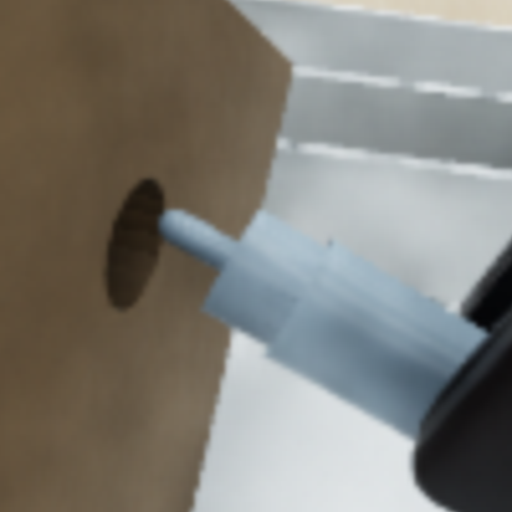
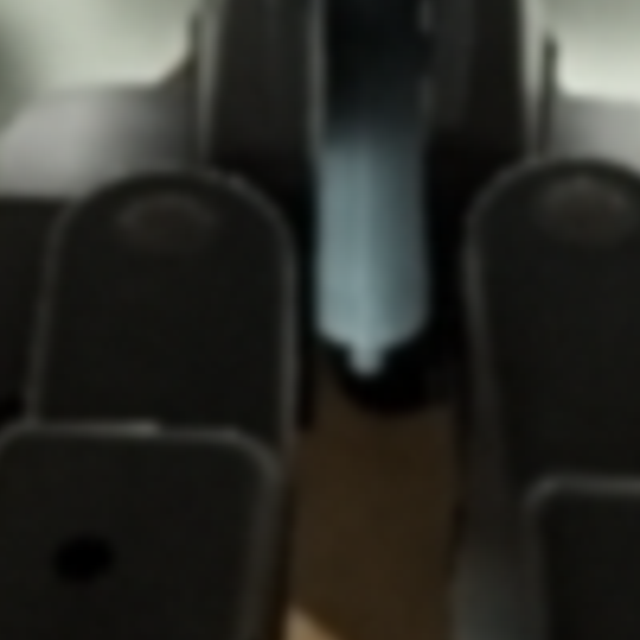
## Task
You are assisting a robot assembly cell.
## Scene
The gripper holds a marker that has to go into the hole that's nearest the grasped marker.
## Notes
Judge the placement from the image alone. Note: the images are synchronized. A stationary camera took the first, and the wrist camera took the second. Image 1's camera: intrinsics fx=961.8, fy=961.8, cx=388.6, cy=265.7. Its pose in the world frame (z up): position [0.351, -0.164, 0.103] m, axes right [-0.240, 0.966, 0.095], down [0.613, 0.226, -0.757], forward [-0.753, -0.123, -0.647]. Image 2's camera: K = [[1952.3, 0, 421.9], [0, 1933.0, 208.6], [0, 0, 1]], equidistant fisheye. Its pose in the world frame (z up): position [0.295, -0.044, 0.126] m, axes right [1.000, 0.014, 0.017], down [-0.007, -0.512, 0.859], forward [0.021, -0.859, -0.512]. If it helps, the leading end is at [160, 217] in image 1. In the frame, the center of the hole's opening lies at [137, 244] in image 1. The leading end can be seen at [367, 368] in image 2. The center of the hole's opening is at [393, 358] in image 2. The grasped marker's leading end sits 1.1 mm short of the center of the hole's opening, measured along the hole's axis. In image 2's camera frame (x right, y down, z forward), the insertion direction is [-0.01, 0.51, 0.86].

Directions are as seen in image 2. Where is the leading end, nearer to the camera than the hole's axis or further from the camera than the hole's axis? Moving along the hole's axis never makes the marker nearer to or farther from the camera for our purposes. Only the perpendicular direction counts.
Nearer

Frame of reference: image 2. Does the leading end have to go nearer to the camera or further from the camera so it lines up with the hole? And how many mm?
1.5 mm further

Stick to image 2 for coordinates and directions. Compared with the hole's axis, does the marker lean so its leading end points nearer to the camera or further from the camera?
Nearer

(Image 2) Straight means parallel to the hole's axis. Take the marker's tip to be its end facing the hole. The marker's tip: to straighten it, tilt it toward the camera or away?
Away, by 22°.
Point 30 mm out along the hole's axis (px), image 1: [500, 331]
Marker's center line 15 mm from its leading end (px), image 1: [319, 310]
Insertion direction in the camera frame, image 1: [-0.97, -0.23, 0.12]
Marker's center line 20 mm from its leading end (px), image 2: [372, 179]
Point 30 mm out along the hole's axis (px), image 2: [394, 175]
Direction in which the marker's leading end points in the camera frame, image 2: [-0.04, 0.80, 0.60]
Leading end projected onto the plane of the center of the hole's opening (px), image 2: [367, 374]
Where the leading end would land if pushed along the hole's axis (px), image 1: [147, 214]

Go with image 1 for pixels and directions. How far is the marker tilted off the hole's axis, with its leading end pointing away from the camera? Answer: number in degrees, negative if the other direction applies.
-14

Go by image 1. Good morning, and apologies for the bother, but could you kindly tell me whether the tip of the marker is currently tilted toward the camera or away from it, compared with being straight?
Toward
